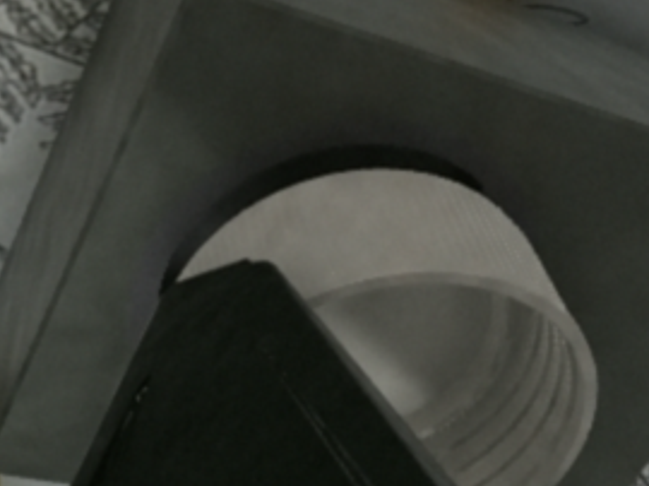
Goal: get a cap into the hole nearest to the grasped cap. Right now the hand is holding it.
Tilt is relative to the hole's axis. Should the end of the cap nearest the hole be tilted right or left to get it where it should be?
left
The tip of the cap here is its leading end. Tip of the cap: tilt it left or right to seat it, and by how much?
Left by 2°
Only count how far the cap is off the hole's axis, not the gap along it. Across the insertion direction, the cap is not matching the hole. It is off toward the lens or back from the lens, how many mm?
Toward the lens, 4.8 mm.
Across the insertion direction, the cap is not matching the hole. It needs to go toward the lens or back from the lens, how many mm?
Back from the lens, 4.8 mm.
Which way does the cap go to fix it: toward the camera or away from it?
Away from the camera, 4.8 mm.
